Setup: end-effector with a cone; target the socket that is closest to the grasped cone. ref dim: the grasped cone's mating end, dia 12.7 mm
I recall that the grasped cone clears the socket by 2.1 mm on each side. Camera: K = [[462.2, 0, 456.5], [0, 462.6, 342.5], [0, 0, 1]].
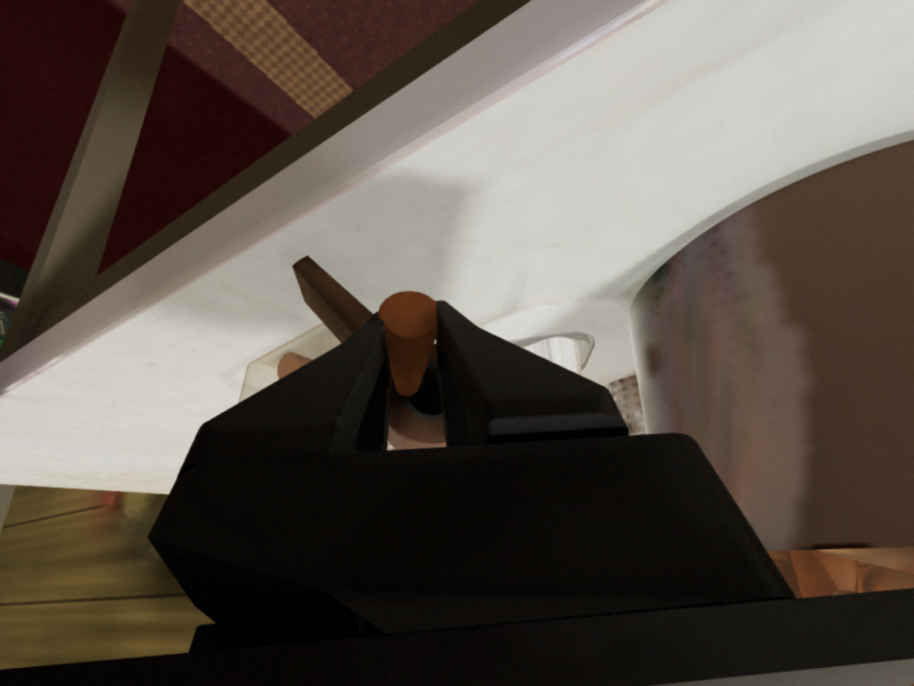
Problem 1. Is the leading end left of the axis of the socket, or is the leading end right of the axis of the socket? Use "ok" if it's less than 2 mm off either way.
Left

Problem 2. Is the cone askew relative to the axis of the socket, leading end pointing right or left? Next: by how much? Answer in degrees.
2 degrees right

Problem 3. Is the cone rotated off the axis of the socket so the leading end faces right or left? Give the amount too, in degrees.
2 degrees right

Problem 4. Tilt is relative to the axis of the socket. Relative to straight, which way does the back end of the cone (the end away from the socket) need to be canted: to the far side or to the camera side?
Camera side

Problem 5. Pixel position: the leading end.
(407, 387)

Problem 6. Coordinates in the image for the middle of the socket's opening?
(432, 391)

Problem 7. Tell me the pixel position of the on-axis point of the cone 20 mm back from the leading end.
(408, 354)

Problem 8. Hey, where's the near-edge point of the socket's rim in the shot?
(429, 415)

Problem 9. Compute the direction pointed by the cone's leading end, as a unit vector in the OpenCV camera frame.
[-0.11, 0.58, 0.81]

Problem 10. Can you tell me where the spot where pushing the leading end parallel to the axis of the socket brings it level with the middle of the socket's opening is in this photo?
(406, 389)

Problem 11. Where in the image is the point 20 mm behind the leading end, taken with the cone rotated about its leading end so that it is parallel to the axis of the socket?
(408, 365)

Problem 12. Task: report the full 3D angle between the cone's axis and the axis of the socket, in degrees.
10
